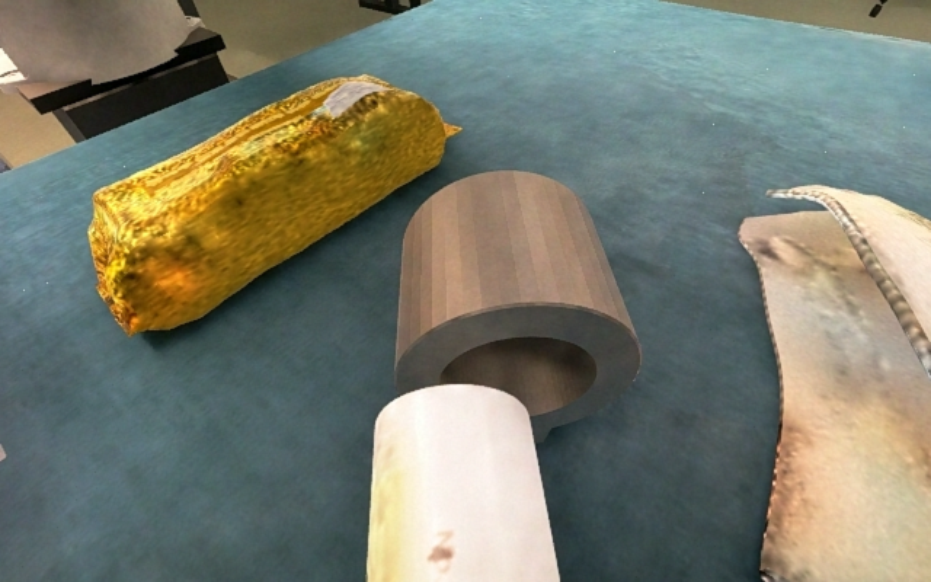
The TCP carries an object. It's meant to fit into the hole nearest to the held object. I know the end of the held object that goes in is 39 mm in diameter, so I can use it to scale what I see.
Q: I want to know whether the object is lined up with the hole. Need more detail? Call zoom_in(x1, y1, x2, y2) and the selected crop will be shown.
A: zoom_in(140, 32, 690, 582)
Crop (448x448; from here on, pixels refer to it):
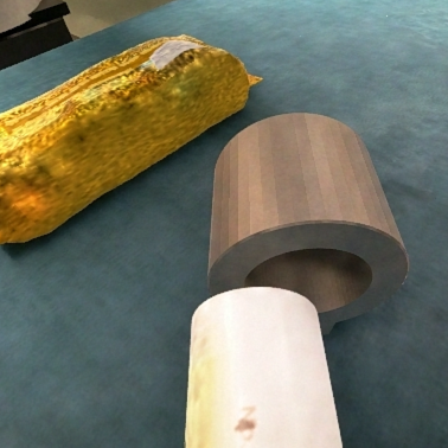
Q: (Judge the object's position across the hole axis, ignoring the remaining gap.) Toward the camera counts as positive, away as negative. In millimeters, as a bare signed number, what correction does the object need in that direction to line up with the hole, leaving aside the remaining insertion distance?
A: -3
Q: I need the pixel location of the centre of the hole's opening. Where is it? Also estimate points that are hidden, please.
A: (307, 285)
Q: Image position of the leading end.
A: (254, 314)
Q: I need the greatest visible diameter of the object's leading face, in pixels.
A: 123 px
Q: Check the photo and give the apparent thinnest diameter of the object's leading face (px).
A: 55 px
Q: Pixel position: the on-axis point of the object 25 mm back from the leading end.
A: (259, 403)
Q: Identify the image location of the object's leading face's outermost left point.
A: (194, 320)
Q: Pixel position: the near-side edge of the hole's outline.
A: (308, 248)
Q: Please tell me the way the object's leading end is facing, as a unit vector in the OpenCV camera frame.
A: [-0.06, -0.75, 0.66]
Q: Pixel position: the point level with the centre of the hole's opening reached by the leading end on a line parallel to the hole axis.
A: (253, 285)
